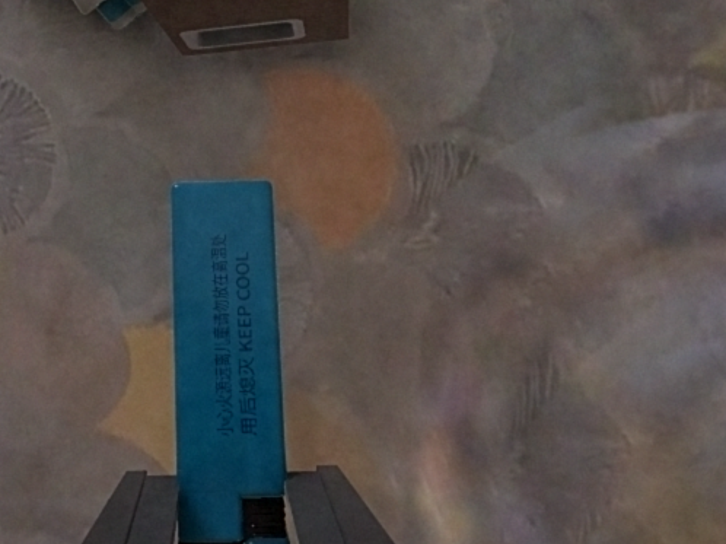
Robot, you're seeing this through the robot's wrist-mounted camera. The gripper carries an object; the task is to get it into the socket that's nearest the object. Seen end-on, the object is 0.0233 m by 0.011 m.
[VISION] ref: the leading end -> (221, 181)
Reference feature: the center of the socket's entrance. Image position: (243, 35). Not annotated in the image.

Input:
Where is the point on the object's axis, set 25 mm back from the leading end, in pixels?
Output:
(225, 293)

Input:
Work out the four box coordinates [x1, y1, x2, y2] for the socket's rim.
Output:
[189, 21, 295, 47]

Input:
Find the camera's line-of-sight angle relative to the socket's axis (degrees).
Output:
71.6

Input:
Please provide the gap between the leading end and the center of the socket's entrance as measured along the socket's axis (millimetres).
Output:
35.6

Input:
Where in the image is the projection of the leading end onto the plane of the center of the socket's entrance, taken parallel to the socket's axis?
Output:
(212, 37)

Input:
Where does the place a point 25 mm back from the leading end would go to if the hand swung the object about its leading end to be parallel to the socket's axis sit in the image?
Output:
(227, 294)

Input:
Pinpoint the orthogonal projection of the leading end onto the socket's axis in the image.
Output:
(253, 179)

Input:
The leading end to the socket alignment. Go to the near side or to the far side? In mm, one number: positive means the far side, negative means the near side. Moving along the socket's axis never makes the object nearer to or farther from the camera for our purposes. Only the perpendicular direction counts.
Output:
-0.1

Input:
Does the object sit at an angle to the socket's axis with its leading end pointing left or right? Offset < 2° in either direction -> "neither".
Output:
neither

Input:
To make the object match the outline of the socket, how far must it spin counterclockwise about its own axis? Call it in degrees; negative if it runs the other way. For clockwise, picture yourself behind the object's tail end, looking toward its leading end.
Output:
9.5

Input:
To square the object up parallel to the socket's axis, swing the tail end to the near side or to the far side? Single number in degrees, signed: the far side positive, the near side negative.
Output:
-5.1
